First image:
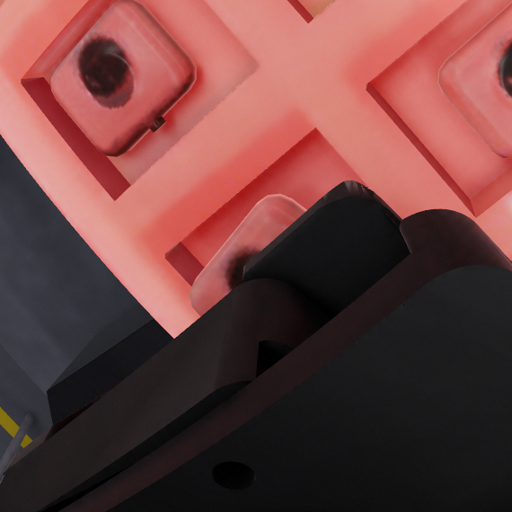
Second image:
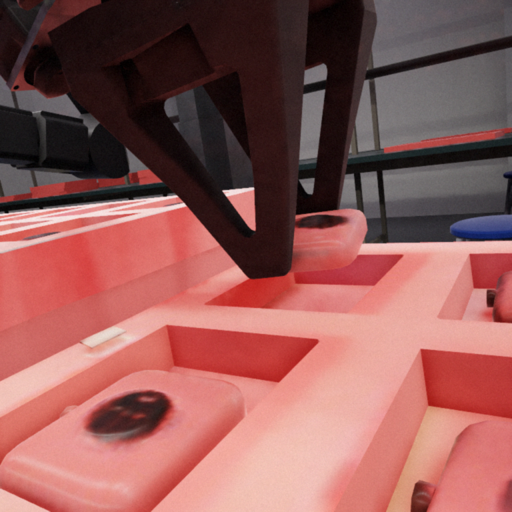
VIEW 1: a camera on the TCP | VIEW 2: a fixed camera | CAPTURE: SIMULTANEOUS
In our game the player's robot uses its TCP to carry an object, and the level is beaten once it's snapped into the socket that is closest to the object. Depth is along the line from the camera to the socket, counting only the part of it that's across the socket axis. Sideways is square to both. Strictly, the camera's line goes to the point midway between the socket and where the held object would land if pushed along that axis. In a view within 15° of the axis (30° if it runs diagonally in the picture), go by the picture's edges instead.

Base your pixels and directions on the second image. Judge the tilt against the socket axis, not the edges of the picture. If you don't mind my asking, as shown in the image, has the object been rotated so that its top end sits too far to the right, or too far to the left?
Its top end sits 3° too far to the left.

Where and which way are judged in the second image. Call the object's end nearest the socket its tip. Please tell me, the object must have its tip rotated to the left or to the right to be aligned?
To the left.

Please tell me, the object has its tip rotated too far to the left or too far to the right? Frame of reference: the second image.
Too far to the right.

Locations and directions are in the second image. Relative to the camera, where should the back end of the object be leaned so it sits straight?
Away from the camera

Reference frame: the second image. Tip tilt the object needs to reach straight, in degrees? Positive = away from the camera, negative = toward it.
-5°

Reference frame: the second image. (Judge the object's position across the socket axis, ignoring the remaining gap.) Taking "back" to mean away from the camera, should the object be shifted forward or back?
forward

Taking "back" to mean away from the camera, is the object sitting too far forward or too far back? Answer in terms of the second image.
too far back

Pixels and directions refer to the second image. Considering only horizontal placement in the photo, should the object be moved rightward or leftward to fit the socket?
It should be moved leftward.

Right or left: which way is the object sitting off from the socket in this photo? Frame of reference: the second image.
right
